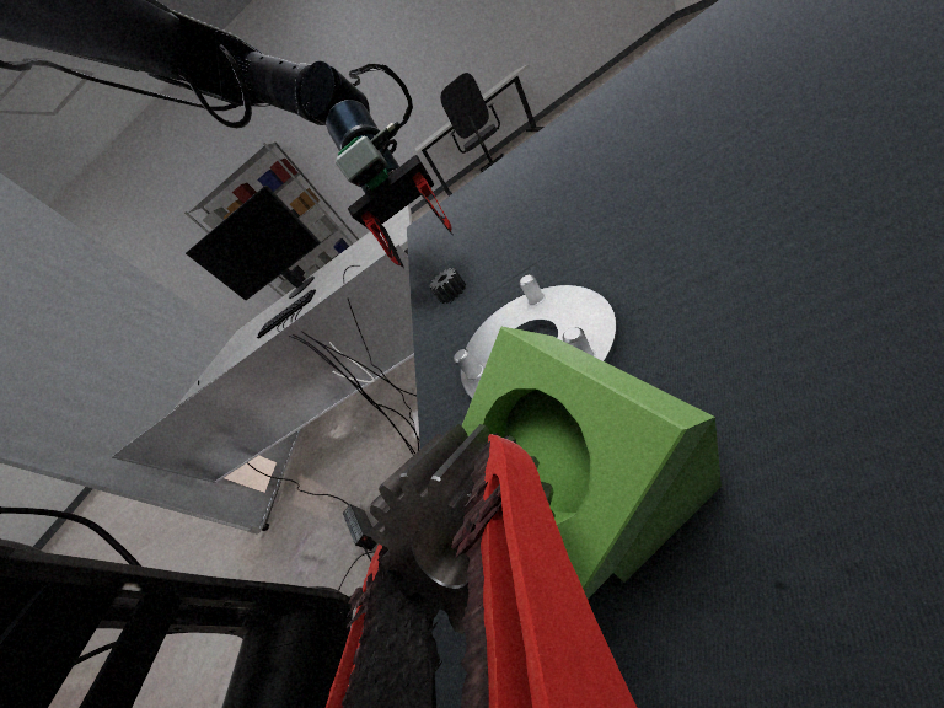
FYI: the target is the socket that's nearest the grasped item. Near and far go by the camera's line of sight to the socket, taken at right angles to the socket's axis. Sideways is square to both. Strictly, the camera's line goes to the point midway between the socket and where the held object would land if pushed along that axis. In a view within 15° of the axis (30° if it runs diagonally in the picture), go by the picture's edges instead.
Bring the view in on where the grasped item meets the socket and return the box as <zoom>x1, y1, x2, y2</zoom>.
<zoom>380, 340, 720, 680</zoom>
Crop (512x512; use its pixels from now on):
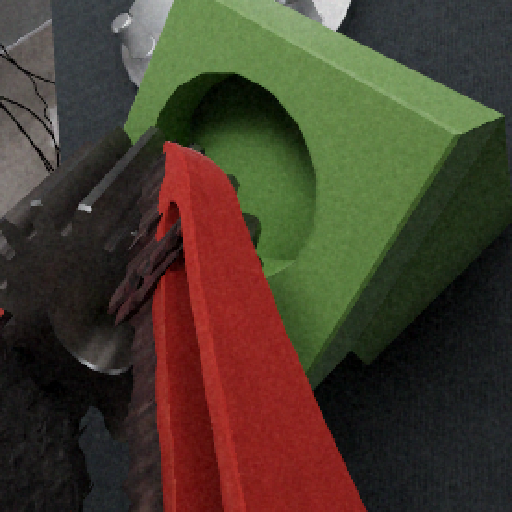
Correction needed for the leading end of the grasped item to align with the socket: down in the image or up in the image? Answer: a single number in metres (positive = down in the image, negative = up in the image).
-0.0062
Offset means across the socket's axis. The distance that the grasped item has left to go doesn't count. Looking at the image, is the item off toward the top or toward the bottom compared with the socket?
It's off toward the bottom of the image.
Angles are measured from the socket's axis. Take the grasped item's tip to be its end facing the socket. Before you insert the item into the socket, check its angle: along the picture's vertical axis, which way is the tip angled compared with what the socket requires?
Up
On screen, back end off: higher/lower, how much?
Lower, 24.9°
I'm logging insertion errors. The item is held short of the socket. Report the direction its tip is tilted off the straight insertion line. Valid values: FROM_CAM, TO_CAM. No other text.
FROM_CAM
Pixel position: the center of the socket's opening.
(221, 171)
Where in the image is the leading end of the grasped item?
(156, 222)
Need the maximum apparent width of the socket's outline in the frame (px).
215 px
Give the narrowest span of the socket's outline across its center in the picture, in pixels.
158 px
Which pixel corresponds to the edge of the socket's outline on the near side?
(307, 143)
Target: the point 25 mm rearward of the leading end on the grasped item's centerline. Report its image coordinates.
(92, 325)
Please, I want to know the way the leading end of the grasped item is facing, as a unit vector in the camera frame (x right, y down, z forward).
[0.43, -0.24, 0.87]
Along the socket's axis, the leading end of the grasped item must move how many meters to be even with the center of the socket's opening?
0.0239 m
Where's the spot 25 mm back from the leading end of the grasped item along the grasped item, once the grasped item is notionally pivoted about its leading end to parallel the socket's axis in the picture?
(49, 259)
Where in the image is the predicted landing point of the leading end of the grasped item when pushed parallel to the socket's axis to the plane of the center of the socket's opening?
(227, 198)
